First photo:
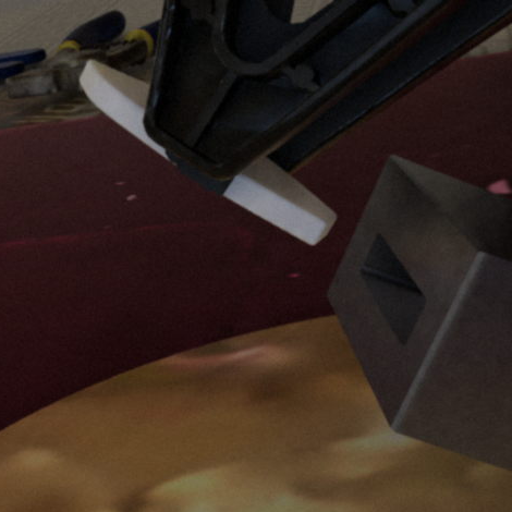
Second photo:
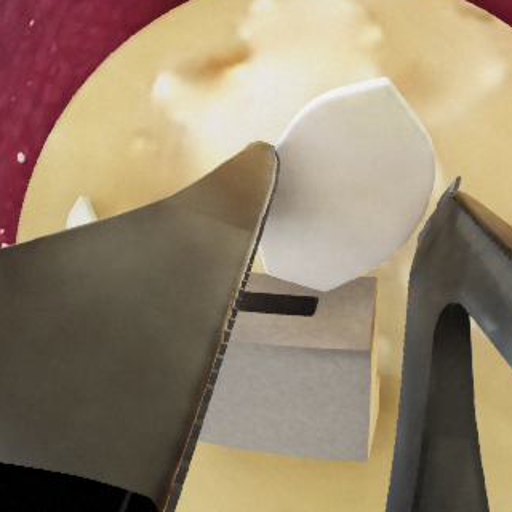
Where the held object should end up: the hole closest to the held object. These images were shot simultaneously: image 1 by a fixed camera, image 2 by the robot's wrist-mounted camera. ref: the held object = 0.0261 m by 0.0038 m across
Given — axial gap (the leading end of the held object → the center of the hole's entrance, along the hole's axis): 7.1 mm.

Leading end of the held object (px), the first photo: [329, 233]
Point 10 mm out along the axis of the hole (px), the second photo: [237, 259]
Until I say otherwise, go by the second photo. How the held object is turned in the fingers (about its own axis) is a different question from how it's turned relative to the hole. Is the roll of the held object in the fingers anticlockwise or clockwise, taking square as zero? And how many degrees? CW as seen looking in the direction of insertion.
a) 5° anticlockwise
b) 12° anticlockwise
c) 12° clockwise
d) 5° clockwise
d
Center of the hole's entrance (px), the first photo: [389, 285]
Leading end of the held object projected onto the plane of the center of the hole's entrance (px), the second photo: [297, 309]
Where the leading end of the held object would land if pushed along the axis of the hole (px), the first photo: [377, 250]
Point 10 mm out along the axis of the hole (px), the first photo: [318, 260]
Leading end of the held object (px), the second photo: [294, 279]
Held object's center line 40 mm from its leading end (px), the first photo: [95, 75]
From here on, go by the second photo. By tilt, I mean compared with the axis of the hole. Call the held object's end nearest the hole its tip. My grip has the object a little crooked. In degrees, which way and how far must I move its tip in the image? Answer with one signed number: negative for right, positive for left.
-22°
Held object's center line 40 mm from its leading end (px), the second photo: [392, 92]
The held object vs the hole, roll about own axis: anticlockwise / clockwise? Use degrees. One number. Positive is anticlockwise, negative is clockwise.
1
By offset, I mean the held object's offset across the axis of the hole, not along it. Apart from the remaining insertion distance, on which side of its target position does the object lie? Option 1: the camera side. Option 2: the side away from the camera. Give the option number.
1
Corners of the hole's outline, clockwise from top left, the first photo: [378, 230], [427, 300], [403, 350], [358, 273]
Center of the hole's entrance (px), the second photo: [244, 301]
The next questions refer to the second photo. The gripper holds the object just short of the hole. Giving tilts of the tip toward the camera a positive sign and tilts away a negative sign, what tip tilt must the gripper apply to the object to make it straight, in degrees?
+17°
